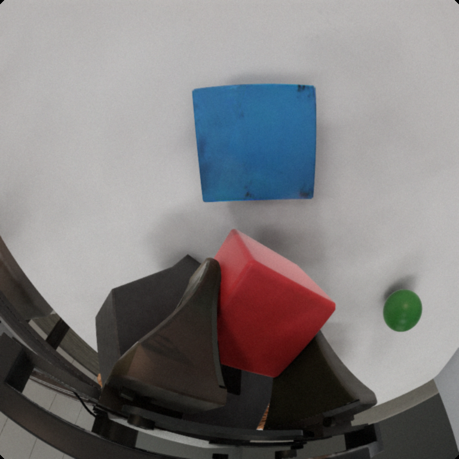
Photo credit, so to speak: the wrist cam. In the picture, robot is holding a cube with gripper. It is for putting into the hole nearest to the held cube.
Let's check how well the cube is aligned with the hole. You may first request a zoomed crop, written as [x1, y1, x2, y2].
[100, 180, 360, 440]
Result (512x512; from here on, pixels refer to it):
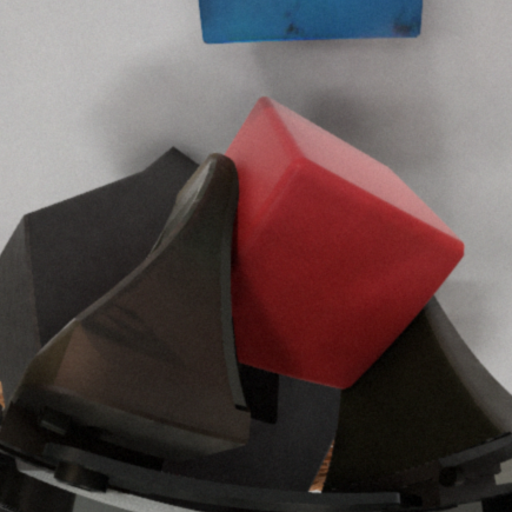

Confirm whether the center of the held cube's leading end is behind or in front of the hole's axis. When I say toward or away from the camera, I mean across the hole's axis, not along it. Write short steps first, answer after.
Leading end at (254, 308), hole at (217, 328)
Gap along the axis ≈ 19.3 mm
Pushed straight in, it lands at (213, 332)
Its miss has a component of 5.4 px toward the viewer
Scale that way ≈ 2.34 px/mm
Offset = 5.4 / 2.34 = 2.3 mm
=> in front

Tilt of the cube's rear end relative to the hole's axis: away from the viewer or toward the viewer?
away

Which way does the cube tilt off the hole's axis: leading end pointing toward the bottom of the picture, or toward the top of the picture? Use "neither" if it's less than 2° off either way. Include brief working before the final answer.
Leading end at (254, 308)
30 mm back along its center line: (316, 228)
If it were straight, that would be at (334, 258)
The difference has a component of 35.5 px toward the top of the picture
At about 3.96 px/mm, that's 35.5 / 3.96 = 9.0 mm
Its rear end leans asin(9.0 / 30) = 17° that way, so its leading end points toward the bottom of the picture
=> down

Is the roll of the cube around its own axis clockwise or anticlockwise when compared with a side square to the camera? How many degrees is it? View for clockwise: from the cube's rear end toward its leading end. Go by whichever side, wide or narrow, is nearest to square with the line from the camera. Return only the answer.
30° anticlockwise
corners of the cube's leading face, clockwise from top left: (177, 228), (306, 284), (346, 393), (171, 343)
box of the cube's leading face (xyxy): [171, 228, 346, 393]
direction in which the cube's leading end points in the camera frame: [-0.53, 0.84, 0.15]
